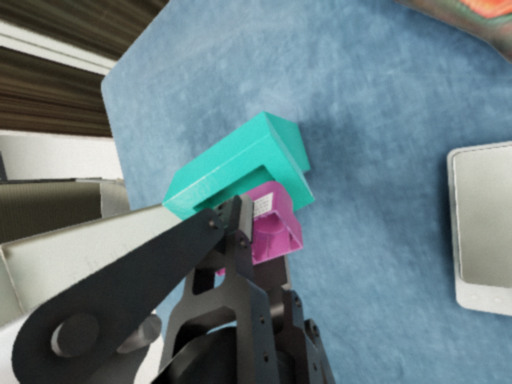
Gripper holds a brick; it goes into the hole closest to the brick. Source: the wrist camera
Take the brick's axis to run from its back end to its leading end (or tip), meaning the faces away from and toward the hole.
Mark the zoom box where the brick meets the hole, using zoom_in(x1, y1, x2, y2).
zoom_in(140, 100, 350, 310)
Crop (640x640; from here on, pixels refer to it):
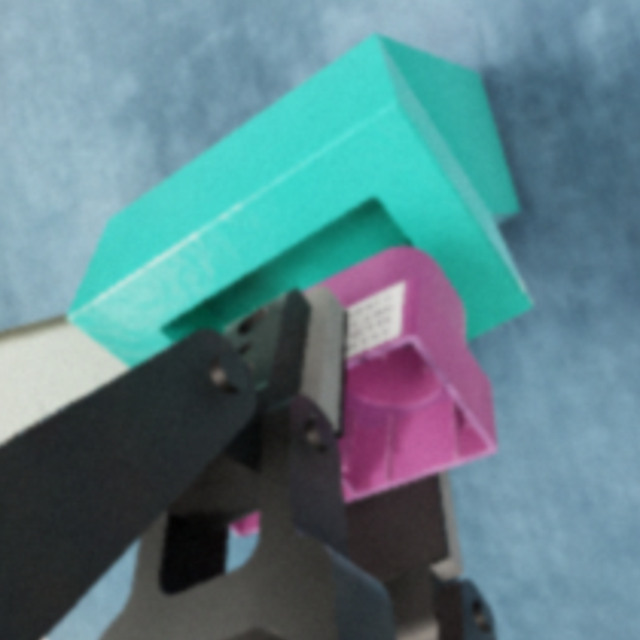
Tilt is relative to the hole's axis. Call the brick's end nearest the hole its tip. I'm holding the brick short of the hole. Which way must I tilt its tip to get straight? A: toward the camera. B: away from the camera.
A
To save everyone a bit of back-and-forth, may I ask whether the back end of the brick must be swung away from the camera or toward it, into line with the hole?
Away
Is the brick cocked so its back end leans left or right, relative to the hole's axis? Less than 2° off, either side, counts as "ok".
Left
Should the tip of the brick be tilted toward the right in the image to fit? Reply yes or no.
no
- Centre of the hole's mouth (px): (302, 309)
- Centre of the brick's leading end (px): (339, 330)
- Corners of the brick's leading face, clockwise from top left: (210, 335), (417, 232), (478, 324), (276, 408)
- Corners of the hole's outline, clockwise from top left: (157, 328), (375, 194), (447, 290), (243, 402)
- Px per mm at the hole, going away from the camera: 3.2
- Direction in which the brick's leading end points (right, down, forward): [0.11, -0.55, 0.83]
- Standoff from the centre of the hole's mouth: 6.2 mm
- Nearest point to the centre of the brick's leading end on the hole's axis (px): (302, 326)
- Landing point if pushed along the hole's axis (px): (338, 313)
